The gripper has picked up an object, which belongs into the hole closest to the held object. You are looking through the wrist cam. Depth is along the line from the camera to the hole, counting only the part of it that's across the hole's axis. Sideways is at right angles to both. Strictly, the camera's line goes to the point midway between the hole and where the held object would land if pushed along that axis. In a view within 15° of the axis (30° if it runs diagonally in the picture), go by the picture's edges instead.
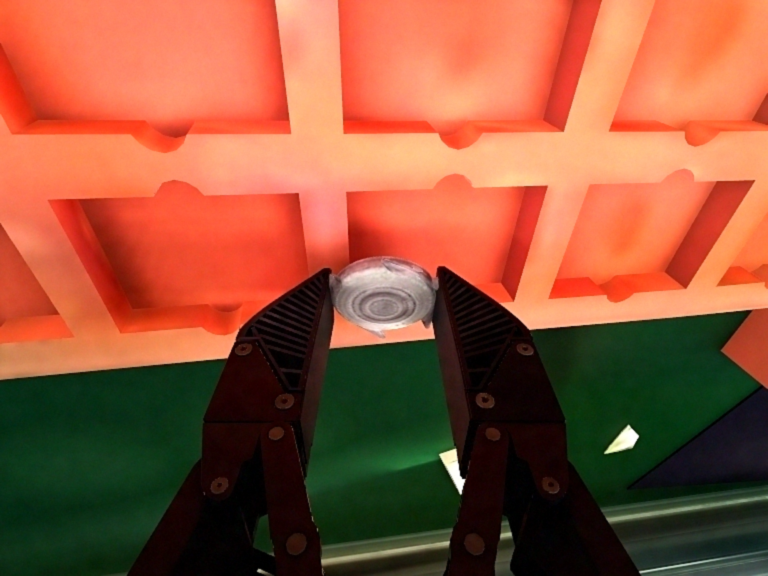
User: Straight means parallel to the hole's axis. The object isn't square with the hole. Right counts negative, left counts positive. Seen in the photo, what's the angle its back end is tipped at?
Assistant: 14°
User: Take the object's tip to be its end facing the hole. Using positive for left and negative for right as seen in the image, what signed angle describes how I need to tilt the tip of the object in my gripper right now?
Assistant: 14°
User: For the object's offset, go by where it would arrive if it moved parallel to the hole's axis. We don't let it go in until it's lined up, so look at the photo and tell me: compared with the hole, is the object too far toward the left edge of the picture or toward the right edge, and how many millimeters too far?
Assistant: Toward the left edge, 28.0 mm
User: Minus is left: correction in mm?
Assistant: 28.0 mm
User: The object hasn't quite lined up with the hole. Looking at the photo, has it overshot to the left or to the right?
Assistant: It has overshot to the left.
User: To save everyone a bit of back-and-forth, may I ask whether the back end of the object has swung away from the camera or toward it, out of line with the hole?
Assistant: Away
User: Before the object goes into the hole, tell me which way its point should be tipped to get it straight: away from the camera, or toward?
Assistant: Away
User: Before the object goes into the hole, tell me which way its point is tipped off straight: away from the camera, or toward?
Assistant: Toward
